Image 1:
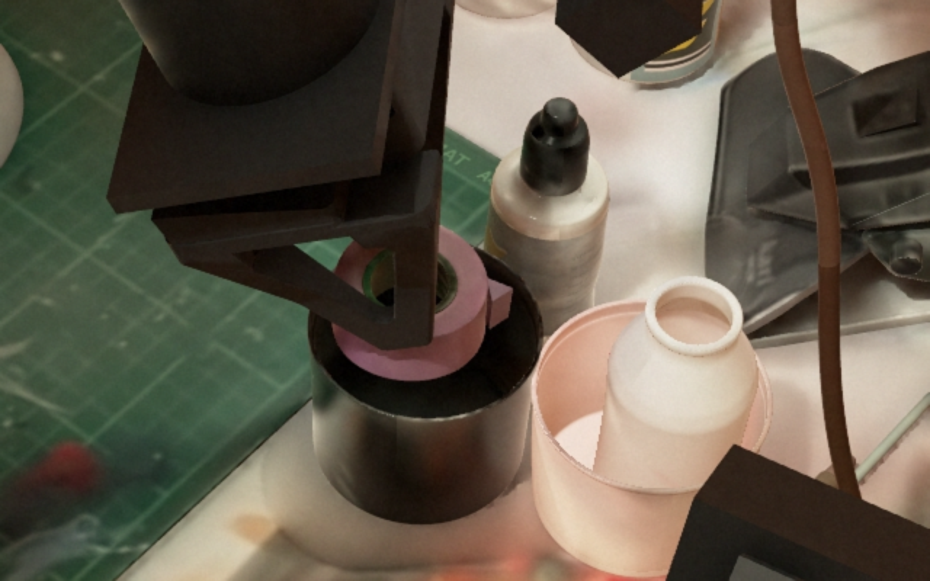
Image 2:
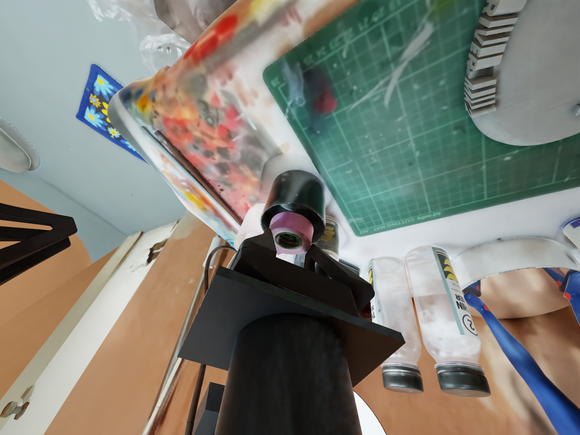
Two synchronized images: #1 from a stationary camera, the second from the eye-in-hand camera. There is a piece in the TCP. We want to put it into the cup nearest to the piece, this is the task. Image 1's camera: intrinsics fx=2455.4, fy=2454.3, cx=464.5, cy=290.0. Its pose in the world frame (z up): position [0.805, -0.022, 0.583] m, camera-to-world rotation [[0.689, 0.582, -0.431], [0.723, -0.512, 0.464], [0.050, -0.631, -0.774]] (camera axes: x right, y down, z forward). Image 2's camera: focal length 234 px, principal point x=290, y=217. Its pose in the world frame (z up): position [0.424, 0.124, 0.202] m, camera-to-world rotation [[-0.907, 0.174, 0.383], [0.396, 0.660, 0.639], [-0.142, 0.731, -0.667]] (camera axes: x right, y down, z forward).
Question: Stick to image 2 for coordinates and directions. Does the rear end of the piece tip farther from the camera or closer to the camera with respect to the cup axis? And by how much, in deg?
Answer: farther, 1°
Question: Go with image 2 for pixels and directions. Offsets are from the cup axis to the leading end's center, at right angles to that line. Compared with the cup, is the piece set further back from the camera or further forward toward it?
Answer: Further forward
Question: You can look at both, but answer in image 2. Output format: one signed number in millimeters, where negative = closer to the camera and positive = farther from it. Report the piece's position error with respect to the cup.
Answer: -5
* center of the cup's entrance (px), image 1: x=425, y=325
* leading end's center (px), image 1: x=408, y=320
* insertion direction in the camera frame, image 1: [-0.05, 0.63, 0.77]
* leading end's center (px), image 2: x=291, y=226
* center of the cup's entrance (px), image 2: x=292, y=226
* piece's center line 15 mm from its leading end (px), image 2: x=289, y=239
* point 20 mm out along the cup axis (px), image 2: x=289, y=243
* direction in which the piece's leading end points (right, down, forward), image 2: [0.17, -0.74, 0.66]
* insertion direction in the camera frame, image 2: [0.14, -0.73, 0.67]
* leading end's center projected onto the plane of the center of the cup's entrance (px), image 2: x=292, y=223
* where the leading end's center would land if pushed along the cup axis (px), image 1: x=407, y=330
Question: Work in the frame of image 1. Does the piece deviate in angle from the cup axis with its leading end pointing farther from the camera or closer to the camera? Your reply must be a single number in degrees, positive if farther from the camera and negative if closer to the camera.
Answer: 1
